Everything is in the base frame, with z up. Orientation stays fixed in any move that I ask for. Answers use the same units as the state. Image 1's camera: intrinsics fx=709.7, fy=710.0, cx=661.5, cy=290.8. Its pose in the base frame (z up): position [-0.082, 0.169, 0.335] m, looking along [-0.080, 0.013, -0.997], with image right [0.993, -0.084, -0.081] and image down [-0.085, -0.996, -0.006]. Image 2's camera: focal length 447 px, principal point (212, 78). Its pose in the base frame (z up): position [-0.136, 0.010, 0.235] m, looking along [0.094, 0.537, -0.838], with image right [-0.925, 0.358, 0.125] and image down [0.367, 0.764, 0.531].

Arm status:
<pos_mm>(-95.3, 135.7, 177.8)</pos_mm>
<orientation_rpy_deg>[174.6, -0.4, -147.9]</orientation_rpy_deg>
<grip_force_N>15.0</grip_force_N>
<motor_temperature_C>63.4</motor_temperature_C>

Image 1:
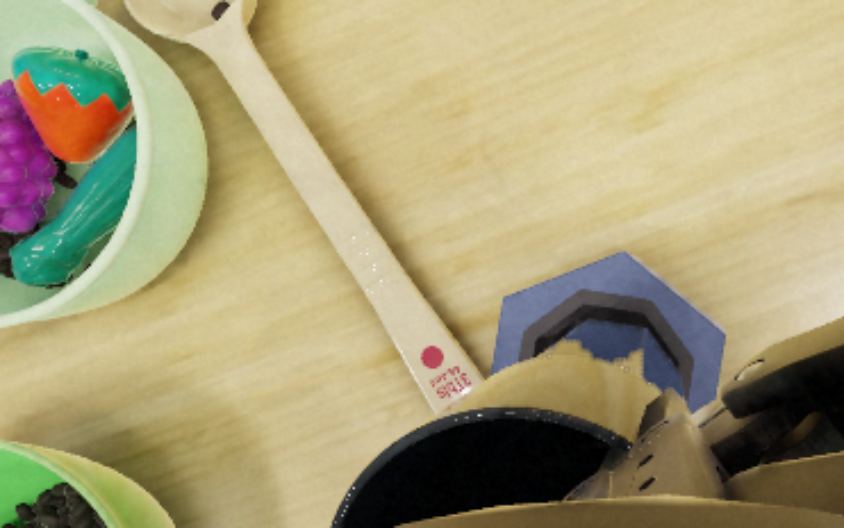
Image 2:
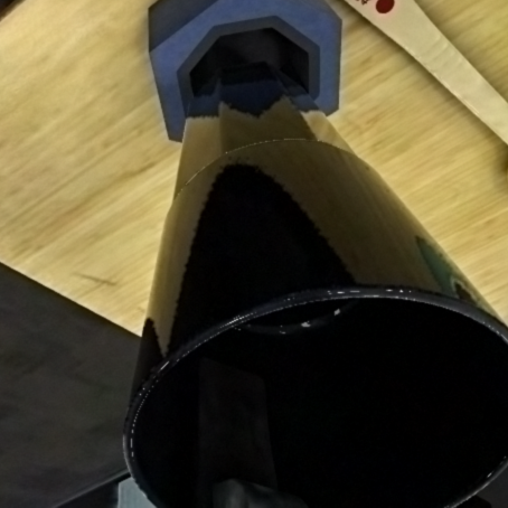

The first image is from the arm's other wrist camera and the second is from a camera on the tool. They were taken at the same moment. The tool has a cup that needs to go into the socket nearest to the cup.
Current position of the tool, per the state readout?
(-95.3, 135.7, 177.8)

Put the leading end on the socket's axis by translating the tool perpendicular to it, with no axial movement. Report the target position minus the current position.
(-6.0, 0.7, 0.0)
